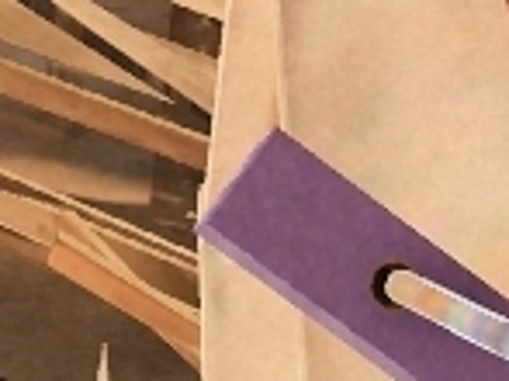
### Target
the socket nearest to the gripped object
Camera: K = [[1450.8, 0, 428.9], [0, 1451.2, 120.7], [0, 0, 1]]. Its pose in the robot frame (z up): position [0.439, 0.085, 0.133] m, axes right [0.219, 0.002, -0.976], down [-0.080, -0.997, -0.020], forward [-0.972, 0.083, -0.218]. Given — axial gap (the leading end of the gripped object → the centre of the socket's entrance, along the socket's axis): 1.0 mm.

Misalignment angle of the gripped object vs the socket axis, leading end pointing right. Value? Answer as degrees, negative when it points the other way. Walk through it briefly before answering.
Leading end at [397, 283]
30 mm back along its center line: [461, 315]
If it were straight, that would be at [430, 281]
The difference has a component of 32.7 px right
At about 5.39 px/mm, that's 32.7 / 5.39 = 6.1 mm
Its tail end leans asin(6.1 / 30) = 12° that way, so its leading end points left
Answer: -12
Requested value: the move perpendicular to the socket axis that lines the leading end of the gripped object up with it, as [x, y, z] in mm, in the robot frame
[0.0, -0.4, 0.3]
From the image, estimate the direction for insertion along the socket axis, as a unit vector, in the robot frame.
[-1.00, -0.04, 0.00]
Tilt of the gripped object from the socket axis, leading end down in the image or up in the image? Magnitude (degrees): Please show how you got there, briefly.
Leading end at [397, 283]
30 mm back along its center line: [461, 315]
If it were straight, that would be at [430, 281]
The difference has a component of 34.2 px down in the image
At about 5.58 px/mm, that's 34.2 / 5.58 = 6.1 mm
Its tail end leans asin(6.1 / 30) = 12° that way, so its leading end points up in the image
Answer: 12 degrees up
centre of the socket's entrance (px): [394, 285]
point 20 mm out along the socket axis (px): [415, 284]
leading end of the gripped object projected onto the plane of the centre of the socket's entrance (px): [396, 283]
